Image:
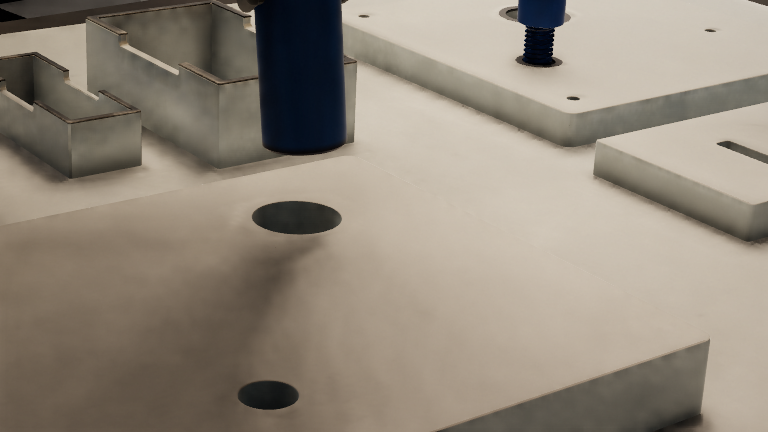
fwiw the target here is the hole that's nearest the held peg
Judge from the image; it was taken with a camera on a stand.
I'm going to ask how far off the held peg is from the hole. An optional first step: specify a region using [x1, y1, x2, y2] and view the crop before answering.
[90, 0, 460, 370]
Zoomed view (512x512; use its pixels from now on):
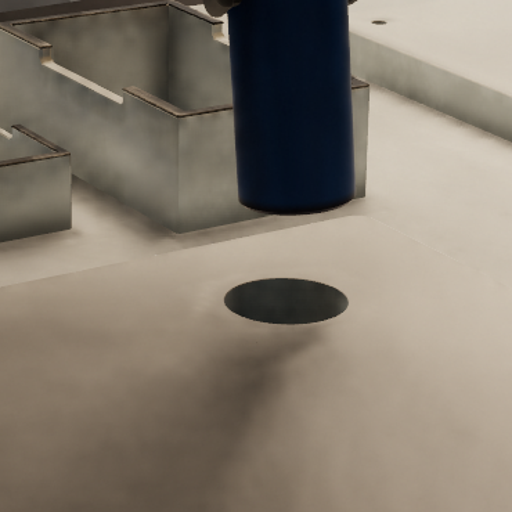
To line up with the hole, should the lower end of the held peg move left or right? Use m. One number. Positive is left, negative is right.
0.0011
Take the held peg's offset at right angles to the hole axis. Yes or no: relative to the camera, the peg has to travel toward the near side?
No
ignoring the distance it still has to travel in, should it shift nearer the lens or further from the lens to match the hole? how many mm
further from the lens, 5.1 mm
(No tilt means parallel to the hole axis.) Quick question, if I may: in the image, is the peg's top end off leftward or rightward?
It is off 4° leftward.
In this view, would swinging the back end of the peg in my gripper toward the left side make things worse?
Yes
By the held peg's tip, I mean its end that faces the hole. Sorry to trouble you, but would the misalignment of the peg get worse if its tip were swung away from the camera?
No
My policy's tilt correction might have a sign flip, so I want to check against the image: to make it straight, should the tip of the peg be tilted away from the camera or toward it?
The tip should be tilted away from the camera.
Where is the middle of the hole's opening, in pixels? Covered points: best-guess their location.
(286, 300)
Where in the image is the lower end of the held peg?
(297, 199)
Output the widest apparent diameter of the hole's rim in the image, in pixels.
123 px
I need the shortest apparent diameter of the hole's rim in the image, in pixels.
46 px
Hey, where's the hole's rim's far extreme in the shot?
(287, 277)
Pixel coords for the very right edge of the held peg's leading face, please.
(356, 197)
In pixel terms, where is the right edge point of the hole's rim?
(348, 301)
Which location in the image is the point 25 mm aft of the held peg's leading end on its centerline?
(288, 16)
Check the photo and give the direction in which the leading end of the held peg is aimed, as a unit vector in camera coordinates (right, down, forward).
[0.03, 0.95, 0.32]
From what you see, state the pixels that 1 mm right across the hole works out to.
7.2
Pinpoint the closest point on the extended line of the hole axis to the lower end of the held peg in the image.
(289, 187)
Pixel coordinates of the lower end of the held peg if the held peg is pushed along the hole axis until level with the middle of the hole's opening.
(294, 314)
